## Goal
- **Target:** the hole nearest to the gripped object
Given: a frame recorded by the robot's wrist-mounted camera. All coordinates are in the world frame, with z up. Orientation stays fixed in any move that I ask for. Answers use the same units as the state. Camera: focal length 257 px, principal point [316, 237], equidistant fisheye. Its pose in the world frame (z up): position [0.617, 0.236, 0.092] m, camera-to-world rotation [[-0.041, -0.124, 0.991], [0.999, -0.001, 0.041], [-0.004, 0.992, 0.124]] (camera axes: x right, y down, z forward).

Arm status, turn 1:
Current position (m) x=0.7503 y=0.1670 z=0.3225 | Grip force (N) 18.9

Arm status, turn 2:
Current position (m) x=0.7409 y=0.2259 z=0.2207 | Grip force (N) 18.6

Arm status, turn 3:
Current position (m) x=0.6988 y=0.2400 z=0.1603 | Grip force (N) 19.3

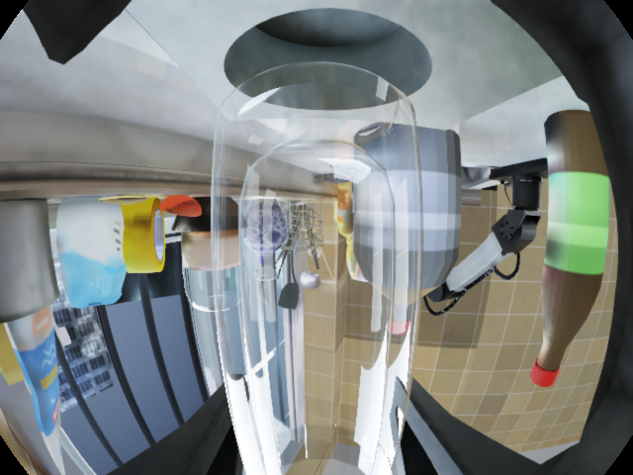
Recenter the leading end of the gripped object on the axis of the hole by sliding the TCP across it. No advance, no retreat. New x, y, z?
x=0.6944 y=0.2436 z=0.1603
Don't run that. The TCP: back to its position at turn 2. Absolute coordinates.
x=0.7409 y=0.2259 z=0.2207
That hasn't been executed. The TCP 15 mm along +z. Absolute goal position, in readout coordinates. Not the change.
x=0.6988 y=0.2400 z=0.1753
